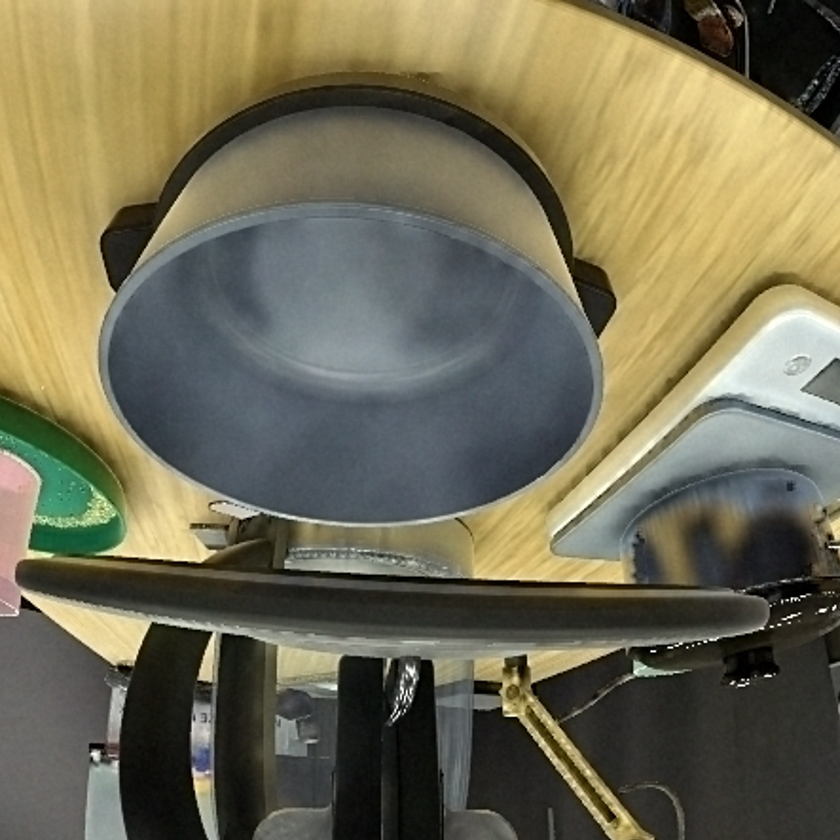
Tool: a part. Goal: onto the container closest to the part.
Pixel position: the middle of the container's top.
[346, 422]

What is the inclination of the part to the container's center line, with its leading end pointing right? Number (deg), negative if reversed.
0.7

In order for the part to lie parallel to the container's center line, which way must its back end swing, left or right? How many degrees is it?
right, 0.7°

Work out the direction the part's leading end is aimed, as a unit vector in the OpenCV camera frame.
[0.05, -0.96, 0.27]

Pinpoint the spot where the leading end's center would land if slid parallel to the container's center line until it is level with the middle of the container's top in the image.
[397, 379]

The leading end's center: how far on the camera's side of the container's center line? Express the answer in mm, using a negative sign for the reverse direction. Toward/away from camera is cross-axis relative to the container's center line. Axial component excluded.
18

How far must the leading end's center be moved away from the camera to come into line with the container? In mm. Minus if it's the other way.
18

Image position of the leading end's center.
[391, 596]

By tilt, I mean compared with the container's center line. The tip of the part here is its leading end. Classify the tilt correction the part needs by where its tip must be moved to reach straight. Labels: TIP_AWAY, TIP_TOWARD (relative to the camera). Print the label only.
TIP_AWAY

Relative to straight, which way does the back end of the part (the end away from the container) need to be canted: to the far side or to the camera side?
Camera side

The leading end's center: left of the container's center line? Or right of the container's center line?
right

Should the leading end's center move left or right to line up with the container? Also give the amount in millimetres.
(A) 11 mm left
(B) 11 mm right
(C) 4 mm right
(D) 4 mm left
A

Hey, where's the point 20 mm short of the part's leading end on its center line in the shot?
[385, 708]
